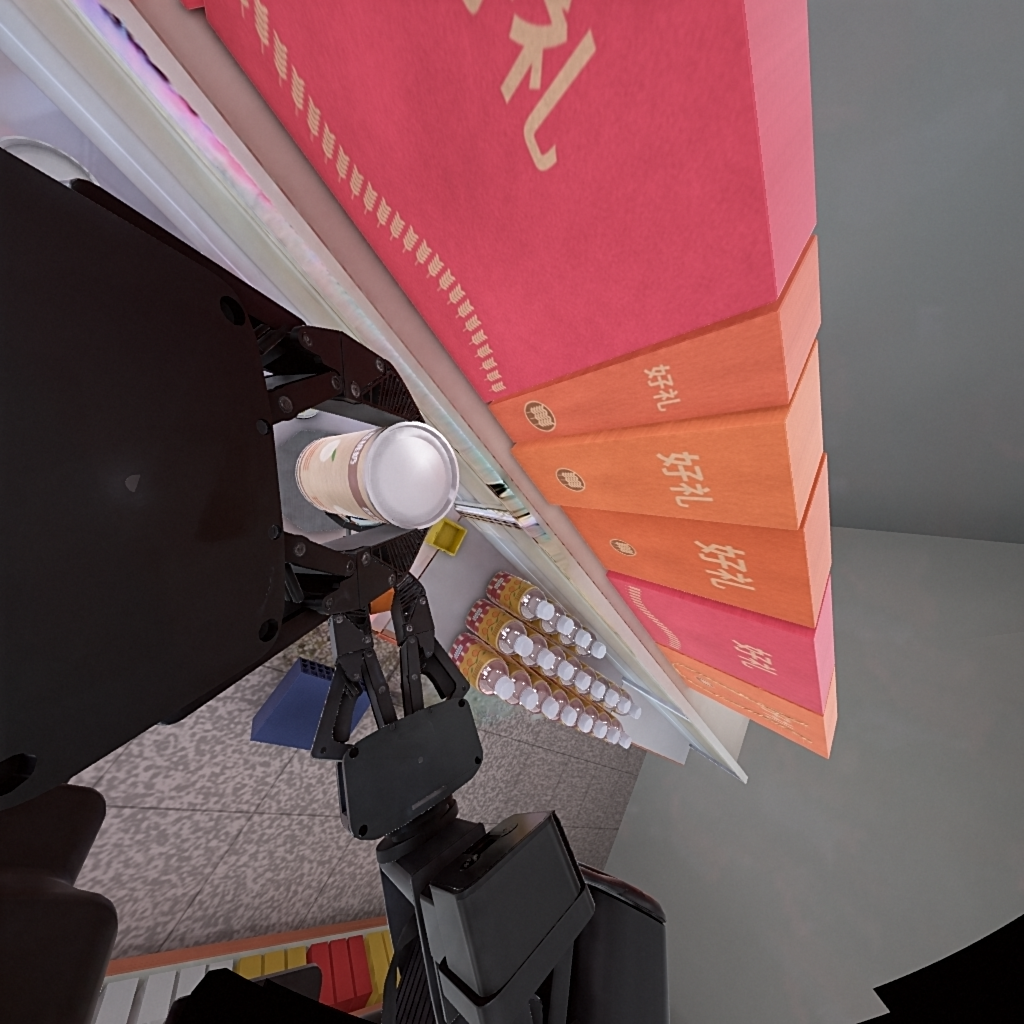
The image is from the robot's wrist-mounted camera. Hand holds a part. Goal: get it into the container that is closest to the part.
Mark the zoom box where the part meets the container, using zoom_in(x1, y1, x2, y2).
zoom_in(200, 340, 470, 610)
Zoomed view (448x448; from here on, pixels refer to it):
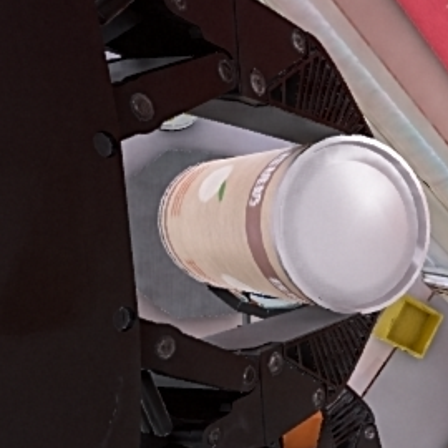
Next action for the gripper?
Swing the part's back end 14° to the left, pivoting on its leading end. Move the part 22 mm to the right and 11 mm toward the bottom of the picture. Then slide it straight in.
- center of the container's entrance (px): (280, 245)
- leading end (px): (233, 224)
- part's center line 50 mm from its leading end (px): (284, 225)
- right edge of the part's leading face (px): (295, 224)
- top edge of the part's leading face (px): (229, 159)
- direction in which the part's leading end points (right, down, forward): [-0.78, -0.08, 0.62]
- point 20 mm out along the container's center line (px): (290, 246)
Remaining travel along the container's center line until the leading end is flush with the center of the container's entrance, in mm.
Hard to tell when looking along the axis: about 0 to 28 mm. A side view would help.
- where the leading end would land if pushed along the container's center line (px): (230, 224)
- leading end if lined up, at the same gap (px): (284, 246)
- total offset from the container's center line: 25 mm
